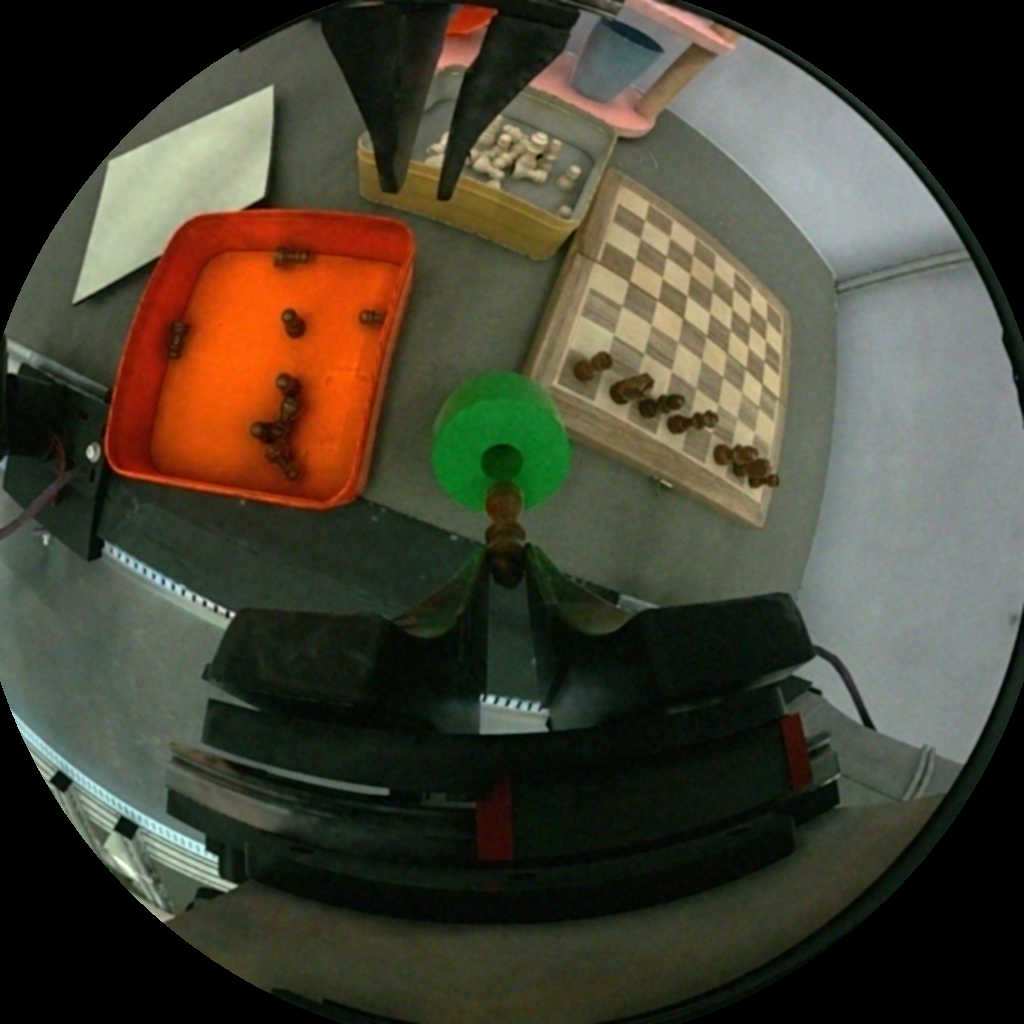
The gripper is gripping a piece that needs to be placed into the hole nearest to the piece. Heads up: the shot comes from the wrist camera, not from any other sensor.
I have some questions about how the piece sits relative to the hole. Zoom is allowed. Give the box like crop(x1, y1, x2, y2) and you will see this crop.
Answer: crop(360, 370, 620, 630)
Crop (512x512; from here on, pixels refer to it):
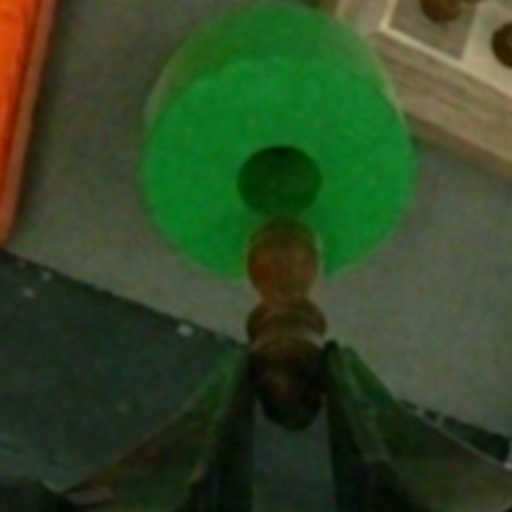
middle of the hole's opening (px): (279, 182)
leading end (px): (282, 246)
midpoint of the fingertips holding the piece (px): (286, 341)
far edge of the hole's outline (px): (281, 216)
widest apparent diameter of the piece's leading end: 75 px
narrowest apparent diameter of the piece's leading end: 62 px
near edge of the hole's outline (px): (277, 145)
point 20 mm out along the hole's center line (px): (282, 230)
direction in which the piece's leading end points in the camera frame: [-0.04, -0.60, 0.80]
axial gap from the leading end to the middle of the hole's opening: 15.2 mm
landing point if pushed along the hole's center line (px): (280, 210)
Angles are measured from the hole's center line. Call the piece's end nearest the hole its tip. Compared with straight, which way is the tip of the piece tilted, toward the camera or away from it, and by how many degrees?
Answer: Away from the camera, 4°
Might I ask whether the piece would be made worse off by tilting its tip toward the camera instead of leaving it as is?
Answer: No
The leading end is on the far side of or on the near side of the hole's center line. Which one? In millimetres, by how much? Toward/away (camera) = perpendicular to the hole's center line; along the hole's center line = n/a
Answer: 8.7 mm to the far side
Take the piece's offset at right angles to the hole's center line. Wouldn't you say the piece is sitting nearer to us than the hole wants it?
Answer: No
